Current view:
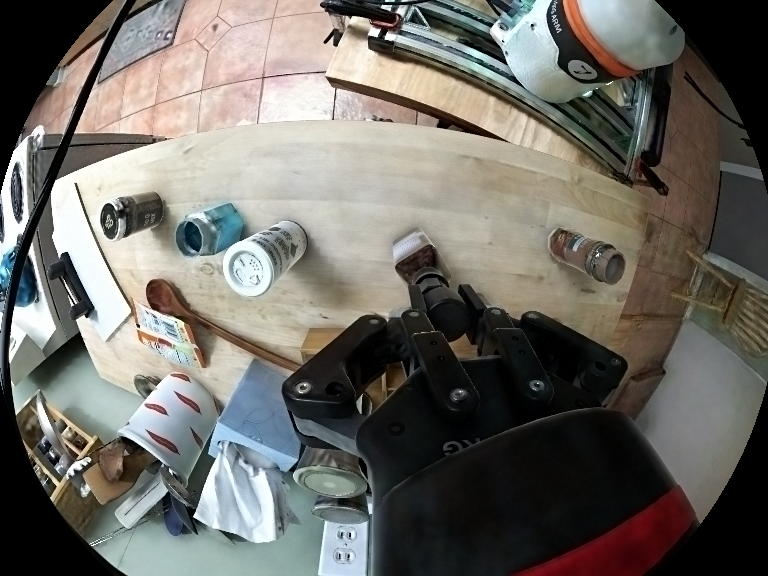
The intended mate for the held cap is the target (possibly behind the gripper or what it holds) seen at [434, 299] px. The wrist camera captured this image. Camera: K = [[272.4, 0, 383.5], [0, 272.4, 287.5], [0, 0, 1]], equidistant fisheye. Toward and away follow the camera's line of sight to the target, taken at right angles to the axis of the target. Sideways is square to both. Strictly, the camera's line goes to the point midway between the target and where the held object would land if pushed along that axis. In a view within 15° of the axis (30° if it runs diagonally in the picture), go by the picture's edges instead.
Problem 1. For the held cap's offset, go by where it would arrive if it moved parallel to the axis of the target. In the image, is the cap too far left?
No

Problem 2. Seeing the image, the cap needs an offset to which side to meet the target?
The left

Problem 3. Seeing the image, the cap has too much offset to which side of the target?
The right

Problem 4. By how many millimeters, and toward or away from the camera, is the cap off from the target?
3 mm toward the camera.

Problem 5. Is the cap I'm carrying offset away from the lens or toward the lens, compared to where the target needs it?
It's offset toward the lens.

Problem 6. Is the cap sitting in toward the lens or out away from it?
in
